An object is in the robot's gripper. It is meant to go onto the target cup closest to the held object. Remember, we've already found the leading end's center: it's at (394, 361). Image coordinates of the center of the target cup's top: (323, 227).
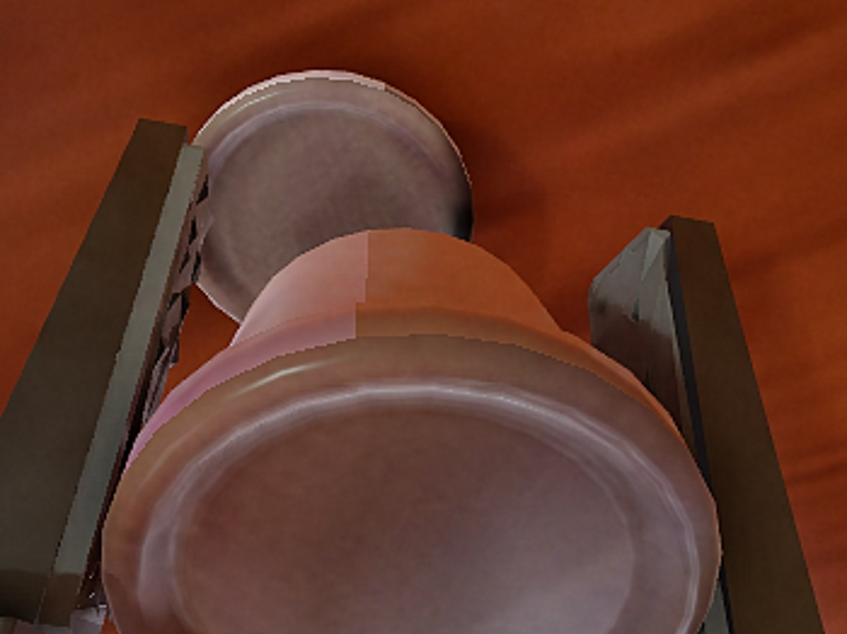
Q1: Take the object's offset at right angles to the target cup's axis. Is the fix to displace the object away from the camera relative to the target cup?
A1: Yes

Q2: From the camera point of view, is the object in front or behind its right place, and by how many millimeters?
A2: In front, 1 mm

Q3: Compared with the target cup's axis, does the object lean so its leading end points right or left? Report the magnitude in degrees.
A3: Left, 0.9°
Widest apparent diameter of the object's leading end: 311 px
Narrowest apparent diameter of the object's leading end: 254 px
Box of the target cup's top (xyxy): [171, 80, 475, 352]
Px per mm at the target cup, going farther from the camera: 6.6
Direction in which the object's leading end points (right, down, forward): [0.01, -0.40, 0.92]
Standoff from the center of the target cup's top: 30 mm
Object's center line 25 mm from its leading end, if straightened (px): (403, 593)
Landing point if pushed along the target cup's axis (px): (389, 221)
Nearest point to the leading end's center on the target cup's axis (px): (303, 368)
